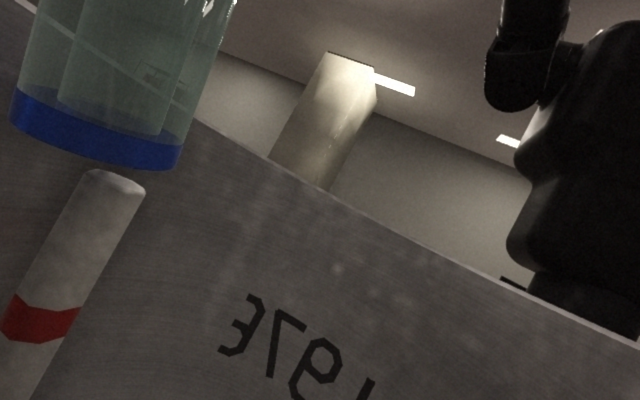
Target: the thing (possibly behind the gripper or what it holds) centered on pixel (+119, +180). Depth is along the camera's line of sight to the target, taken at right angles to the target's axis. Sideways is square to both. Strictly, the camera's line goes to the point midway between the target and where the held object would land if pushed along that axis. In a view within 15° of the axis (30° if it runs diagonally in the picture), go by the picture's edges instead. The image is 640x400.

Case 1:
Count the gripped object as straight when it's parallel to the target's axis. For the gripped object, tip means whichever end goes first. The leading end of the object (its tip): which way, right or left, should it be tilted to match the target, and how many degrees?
Left, 8.8°
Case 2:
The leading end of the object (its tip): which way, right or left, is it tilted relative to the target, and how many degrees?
Right, 8.8°
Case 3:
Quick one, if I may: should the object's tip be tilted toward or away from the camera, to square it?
Toward
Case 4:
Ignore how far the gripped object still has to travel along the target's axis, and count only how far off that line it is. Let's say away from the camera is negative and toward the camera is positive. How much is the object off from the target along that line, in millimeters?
+2.9 mm
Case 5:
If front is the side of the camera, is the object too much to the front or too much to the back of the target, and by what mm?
Too much to the front, 2.9 mm.
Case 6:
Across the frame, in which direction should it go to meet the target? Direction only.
right
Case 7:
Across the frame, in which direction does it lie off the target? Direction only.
left
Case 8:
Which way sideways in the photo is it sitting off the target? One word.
left
